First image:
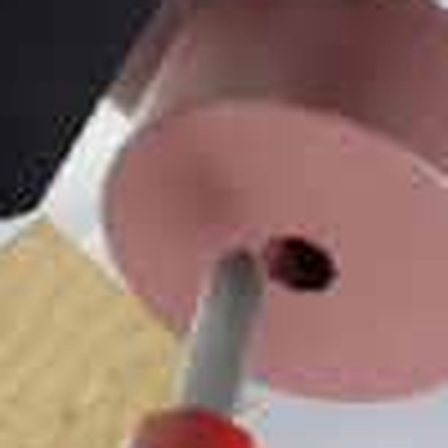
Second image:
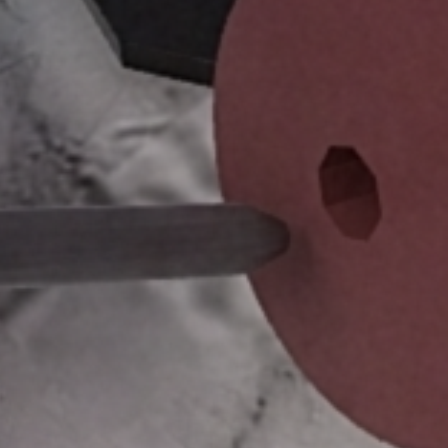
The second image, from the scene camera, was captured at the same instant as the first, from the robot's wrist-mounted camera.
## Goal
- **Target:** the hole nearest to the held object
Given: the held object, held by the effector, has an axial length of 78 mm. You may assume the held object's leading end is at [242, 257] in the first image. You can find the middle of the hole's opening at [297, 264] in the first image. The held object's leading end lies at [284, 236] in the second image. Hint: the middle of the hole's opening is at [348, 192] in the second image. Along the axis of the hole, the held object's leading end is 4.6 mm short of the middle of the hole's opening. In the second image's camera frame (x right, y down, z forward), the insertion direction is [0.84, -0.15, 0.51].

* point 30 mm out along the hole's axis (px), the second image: [77, 272]
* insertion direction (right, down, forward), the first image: [0.27, -0.71, 0.65]
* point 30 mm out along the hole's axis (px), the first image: [223, 444]
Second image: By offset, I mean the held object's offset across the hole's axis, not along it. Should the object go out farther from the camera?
No
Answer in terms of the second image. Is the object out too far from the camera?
Yes
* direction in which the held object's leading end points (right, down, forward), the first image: [0.11, -0.63, 0.77]
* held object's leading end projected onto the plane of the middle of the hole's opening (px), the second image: [320, 225]
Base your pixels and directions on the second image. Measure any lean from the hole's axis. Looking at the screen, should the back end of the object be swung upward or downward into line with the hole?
downward
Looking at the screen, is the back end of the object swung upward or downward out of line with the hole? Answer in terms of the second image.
upward
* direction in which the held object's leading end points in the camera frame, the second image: [0.90, 0.05, 0.43]
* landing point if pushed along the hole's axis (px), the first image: [253, 231]
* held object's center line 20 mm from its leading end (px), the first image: [216, 362]
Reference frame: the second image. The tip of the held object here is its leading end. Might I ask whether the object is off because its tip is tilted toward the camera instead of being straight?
Yes
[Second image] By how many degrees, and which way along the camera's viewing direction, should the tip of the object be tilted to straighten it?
1.9° away from the camera
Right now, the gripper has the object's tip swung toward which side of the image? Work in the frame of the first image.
Left
